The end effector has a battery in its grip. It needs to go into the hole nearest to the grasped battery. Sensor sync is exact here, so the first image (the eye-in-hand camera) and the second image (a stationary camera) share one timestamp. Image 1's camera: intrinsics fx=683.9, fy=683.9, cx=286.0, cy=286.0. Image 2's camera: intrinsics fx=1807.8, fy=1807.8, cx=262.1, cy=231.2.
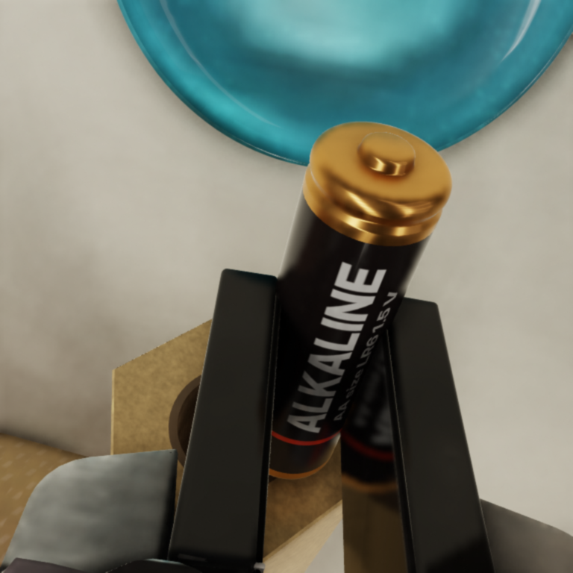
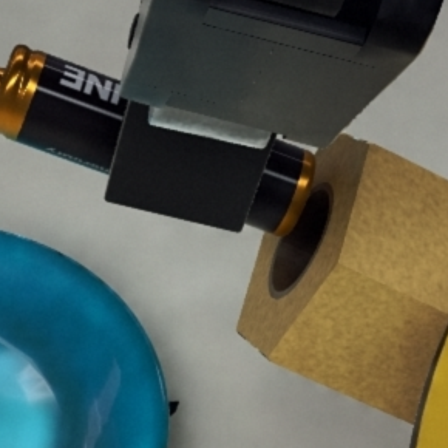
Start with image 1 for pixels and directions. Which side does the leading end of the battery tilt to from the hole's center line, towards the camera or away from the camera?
towards
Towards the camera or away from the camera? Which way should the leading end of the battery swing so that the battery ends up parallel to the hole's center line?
away
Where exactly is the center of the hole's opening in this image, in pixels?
(236, 425)
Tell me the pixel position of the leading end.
(285, 437)
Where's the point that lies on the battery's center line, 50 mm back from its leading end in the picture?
(388, 147)
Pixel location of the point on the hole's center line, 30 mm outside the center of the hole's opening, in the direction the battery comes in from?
(265, 308)
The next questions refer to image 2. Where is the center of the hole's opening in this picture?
(300, 240)
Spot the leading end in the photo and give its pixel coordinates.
(300, 196)
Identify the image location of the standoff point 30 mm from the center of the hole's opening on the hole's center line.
(125, 158)
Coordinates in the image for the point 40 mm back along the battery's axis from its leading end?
(55, 106)
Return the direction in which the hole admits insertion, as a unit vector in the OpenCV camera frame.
[0.87, 0.40, 0.29]
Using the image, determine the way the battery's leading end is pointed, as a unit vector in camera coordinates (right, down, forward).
[0.92, 0.33, 0.18]
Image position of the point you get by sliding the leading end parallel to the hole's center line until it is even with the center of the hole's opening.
(309, 200)
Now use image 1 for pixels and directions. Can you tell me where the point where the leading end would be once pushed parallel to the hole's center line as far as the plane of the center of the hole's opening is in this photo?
(283, 442)
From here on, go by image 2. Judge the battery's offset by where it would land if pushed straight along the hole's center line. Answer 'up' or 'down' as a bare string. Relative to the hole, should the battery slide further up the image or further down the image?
down
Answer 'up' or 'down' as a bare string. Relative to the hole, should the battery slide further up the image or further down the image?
down
